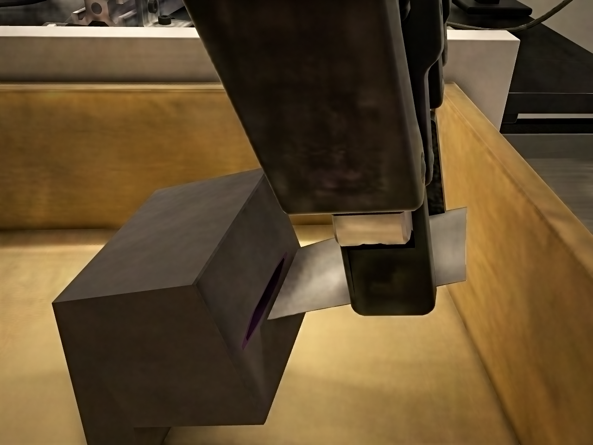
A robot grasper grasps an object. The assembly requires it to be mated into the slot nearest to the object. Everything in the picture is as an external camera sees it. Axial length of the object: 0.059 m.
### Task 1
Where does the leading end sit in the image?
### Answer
(282, 281)
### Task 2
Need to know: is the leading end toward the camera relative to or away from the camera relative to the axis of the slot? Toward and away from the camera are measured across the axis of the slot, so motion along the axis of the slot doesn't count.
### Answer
Away
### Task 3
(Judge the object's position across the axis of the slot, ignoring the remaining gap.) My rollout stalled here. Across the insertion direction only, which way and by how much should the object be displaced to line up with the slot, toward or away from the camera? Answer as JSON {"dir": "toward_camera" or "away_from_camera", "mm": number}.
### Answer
{"dir": "toward_camera", "mm": 8.9}
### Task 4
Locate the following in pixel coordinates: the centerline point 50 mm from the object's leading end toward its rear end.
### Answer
(437, 245)
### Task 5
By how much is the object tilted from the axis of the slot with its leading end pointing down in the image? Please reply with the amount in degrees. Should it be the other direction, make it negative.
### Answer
6
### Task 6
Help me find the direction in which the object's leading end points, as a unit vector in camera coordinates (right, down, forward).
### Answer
[-0.89, 0.25, 0.39]
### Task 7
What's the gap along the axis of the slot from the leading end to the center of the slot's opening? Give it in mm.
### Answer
1.7 mm
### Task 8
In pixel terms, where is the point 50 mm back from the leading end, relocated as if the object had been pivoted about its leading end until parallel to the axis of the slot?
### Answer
(440, 262)
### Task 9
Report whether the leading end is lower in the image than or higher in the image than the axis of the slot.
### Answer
Higher
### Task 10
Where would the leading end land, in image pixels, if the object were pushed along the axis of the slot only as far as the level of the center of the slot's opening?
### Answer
(277, 282)
